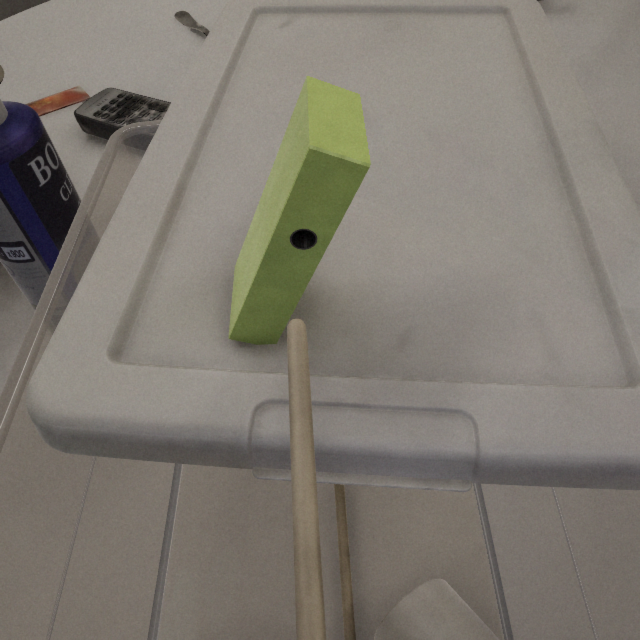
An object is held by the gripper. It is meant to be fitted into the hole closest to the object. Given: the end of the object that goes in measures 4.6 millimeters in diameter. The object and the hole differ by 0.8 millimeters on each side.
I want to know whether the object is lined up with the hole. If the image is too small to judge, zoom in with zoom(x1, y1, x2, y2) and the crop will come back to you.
zoom(210, 200, 440, 430)
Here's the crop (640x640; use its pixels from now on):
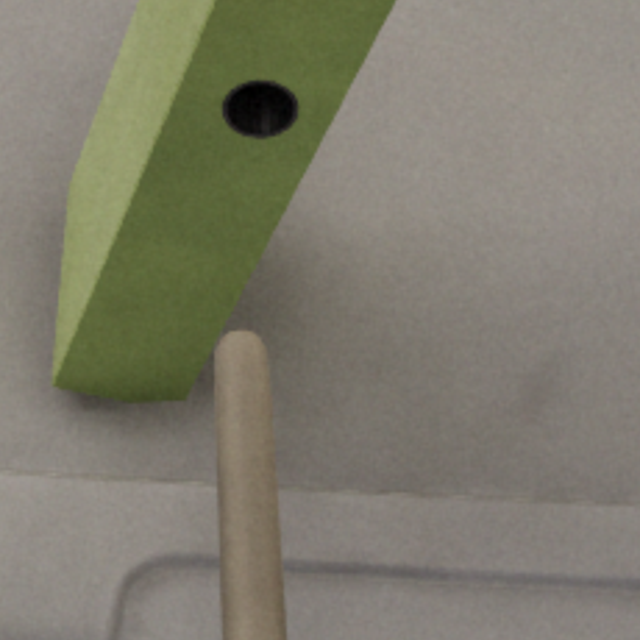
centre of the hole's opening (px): [260, 109]
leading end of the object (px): [240, 341]
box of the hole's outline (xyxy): [226, 83, 294, 134]
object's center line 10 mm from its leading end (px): [245, 445]
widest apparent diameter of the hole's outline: 67 px
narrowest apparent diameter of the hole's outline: 50 px
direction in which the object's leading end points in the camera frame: [-0.06, -0.80, 0.60]
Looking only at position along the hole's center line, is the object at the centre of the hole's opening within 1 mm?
no
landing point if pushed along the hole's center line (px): [238, 109]
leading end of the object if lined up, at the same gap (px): [265, 341]
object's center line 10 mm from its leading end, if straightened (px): [241, 441]
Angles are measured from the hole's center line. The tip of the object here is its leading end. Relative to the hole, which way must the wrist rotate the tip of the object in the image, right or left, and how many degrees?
Right, 2 degrees
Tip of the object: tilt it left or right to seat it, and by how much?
Right by 2°
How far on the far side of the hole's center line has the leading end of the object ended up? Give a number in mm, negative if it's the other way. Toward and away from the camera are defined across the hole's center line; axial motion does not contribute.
0.0
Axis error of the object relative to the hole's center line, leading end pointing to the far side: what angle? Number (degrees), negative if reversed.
-3
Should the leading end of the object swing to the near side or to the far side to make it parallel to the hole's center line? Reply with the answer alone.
far side
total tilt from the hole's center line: 4°
